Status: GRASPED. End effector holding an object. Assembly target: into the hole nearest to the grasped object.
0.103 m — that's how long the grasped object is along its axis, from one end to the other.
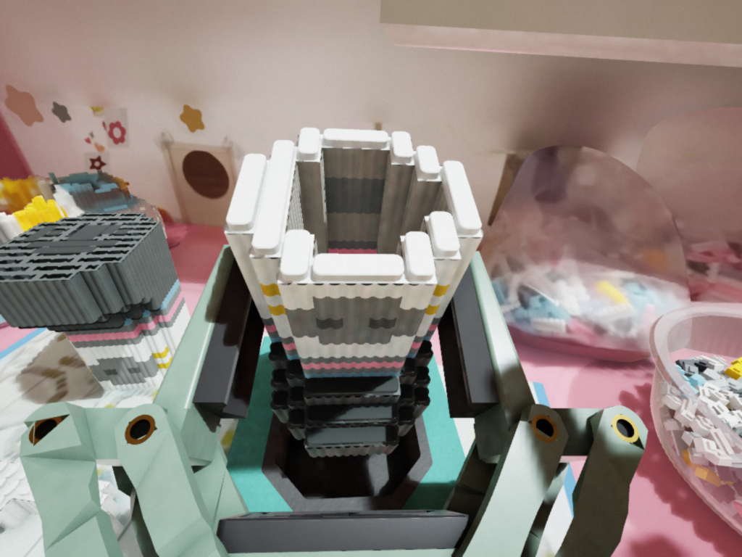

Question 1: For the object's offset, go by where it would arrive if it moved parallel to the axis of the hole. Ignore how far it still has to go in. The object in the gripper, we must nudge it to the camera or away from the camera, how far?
To the camera, 8.9 mm.

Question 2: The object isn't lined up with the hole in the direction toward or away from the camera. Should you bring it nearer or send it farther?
Nearer

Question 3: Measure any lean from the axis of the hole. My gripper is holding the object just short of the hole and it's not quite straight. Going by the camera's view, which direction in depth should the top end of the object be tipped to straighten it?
Away from the camera

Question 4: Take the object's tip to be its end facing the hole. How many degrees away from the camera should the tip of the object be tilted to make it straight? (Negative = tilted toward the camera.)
-23°
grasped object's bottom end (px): [350, 367]
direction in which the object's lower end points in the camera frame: [-0.07, 0.56, 0.83]
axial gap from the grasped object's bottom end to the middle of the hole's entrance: 21.8 mm
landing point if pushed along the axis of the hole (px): [349, 394]
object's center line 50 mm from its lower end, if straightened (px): [353, 284]
